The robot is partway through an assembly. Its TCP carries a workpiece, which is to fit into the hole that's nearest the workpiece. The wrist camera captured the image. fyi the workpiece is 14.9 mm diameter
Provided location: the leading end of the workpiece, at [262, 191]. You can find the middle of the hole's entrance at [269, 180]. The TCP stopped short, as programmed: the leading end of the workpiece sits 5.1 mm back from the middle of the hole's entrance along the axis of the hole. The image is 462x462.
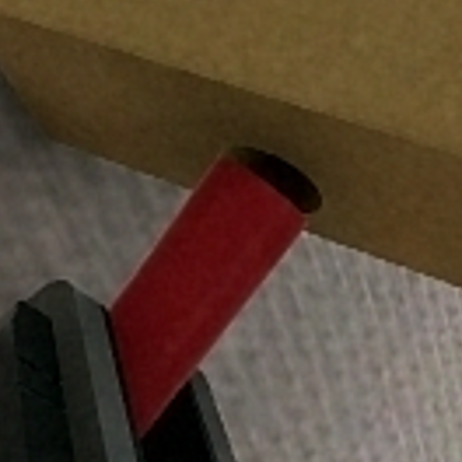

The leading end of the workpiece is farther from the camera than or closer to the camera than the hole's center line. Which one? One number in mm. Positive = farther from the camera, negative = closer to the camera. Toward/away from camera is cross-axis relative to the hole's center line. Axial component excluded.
-7.4
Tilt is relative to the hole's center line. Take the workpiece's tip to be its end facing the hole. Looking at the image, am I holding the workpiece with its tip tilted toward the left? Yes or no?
No
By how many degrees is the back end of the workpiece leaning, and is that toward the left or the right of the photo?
9°, toward the left.
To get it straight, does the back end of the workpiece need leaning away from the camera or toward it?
Toward the camera
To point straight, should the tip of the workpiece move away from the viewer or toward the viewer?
away
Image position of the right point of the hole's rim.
[320, 207]
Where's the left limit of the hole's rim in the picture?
[218, 154]
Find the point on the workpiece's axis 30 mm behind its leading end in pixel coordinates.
[126, 373]
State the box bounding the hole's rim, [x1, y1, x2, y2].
[218, 145, 322, 213]
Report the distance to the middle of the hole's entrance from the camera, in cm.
12.4 cm
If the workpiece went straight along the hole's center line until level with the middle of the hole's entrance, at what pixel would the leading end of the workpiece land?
[278, 160]
